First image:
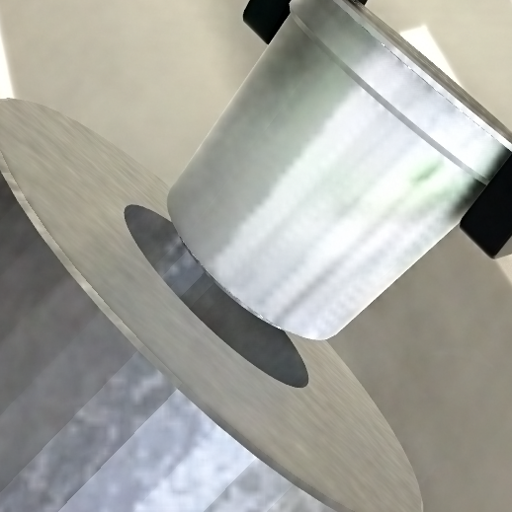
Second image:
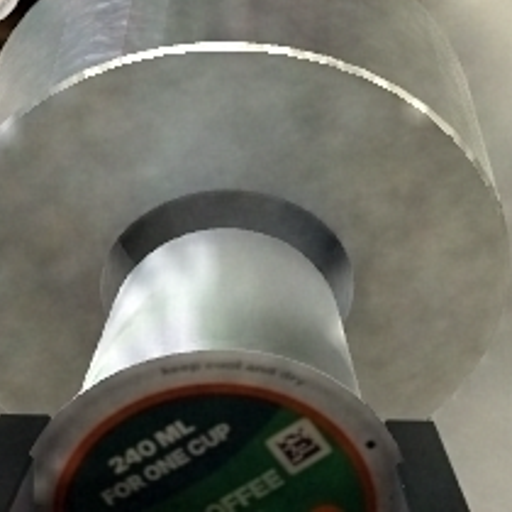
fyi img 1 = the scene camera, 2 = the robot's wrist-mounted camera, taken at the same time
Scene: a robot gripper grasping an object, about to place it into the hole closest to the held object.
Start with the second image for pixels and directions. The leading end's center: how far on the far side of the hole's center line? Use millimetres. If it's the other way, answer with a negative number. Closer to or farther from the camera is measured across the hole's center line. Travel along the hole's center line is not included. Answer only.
0.8
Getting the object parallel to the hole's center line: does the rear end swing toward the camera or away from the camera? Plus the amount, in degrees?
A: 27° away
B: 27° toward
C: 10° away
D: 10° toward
C
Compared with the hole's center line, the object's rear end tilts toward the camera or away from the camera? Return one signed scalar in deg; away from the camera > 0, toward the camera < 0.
-10
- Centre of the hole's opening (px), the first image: (218, 292)
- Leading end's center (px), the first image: (247, 266)
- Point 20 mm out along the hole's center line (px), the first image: (302, 205)
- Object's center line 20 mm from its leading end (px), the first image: (324, 177)
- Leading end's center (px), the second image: (226, 322)
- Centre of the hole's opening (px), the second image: (228, 291)
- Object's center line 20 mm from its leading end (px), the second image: (222, 399)
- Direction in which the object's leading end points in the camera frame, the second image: [-0.07, -0.34, 0.94]
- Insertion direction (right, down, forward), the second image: [-0.07, -0.49, 0.87]
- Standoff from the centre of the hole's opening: 6.3 mm
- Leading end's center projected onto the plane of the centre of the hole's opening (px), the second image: (226, 295)
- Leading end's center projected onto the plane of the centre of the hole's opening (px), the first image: (221, 294)
